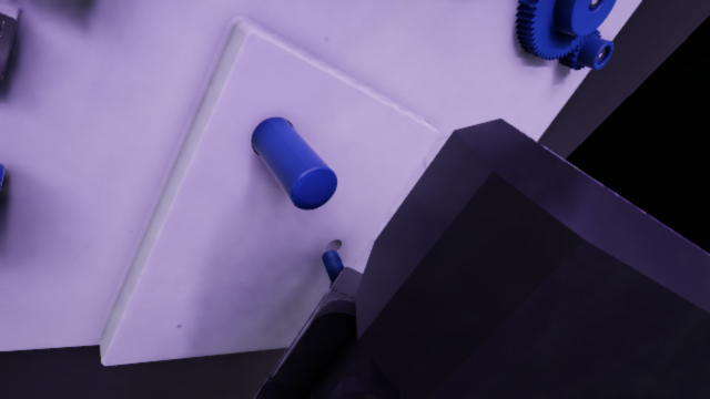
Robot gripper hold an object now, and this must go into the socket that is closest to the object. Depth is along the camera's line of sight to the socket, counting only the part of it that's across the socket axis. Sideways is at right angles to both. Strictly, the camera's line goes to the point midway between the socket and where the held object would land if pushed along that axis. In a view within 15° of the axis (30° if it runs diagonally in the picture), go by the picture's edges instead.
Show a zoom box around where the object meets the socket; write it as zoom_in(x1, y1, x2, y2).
zoom_in(260, 200, 380, 320)
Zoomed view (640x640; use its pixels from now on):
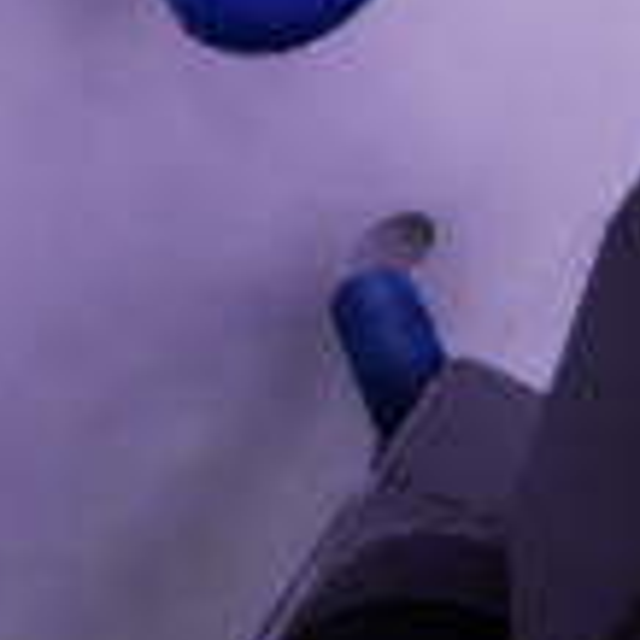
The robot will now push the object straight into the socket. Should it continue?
Not yet. Swing the object's rear end 8° to the right and 8° further from the camera, pivoting on its leading end. Shift the object 0.0042 m to the right and 0.0051 m further from the camera. Then slide it straight in.
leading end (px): (372, 299)
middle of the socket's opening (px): (393, 250)
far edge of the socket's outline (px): (410, 274)
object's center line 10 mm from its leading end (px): (405, 374)
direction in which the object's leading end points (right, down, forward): [-0.34, -0.54, 0.77]
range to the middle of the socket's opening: 19.6 cm
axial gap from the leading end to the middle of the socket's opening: 0.0070 m
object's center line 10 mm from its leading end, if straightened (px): (425, 372)
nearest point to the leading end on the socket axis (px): (429, 298)
